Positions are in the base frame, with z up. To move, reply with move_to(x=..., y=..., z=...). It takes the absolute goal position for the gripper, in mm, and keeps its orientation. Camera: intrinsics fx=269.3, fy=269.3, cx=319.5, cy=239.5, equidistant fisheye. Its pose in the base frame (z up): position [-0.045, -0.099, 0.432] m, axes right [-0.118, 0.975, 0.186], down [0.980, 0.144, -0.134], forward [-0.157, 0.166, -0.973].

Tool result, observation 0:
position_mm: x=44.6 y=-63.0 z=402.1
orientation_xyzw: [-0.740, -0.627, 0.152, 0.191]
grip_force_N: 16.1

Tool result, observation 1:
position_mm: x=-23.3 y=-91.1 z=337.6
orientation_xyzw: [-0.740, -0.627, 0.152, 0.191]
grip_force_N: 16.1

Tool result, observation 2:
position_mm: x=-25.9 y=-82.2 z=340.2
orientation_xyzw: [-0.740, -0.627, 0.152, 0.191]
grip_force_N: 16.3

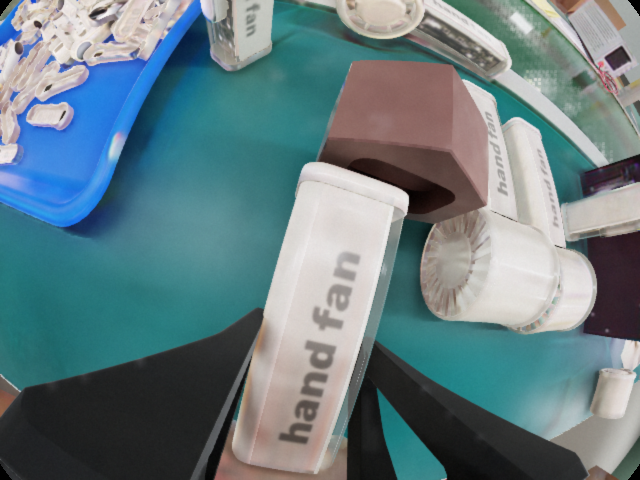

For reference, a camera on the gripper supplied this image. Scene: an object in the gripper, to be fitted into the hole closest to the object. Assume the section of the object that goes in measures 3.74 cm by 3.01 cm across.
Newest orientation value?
[-0.740, -0.627, 0.152, 0.191]

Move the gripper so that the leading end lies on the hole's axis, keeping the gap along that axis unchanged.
move_to(x=-23.8, y=-68.6, z=346.6)

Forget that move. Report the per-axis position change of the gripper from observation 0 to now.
x=-70.5 y=-19.2 z=-61.9
